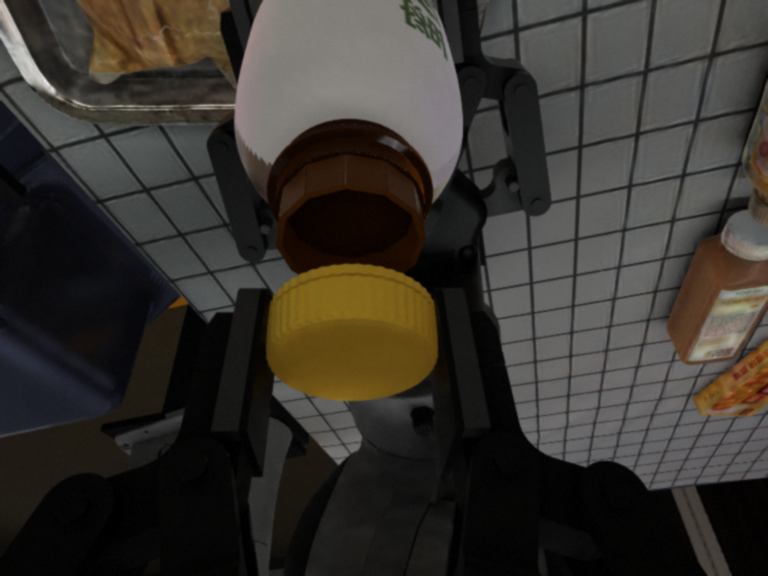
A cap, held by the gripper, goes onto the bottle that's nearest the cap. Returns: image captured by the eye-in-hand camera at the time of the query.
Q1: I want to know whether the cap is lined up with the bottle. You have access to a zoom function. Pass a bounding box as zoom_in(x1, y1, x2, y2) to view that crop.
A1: zoom_in(150, 70, 490, 410)
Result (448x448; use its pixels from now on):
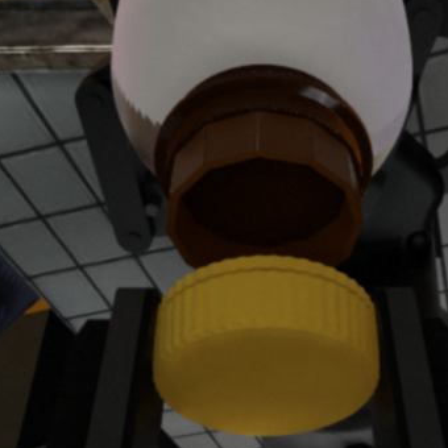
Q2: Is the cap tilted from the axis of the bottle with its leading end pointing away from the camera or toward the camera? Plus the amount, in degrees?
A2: Toward, 2°
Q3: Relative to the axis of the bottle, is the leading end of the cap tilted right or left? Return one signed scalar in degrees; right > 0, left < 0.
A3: 1
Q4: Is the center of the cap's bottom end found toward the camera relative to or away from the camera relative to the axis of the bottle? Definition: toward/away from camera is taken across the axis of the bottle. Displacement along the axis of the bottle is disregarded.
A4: Away
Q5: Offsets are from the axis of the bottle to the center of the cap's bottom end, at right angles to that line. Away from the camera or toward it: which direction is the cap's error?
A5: Away from the camera.
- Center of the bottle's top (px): (264, 227)
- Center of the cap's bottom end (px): (267, 323)
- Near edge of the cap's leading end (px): (267, 253)
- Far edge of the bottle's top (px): (265, 290)
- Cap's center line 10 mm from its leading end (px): (267, 371)
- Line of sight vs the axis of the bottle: 46°
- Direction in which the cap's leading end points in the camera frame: [-0.03, -0.80, 0.61]
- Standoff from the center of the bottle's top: 8.8 mm
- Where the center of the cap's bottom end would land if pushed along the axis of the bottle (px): (267, 286)
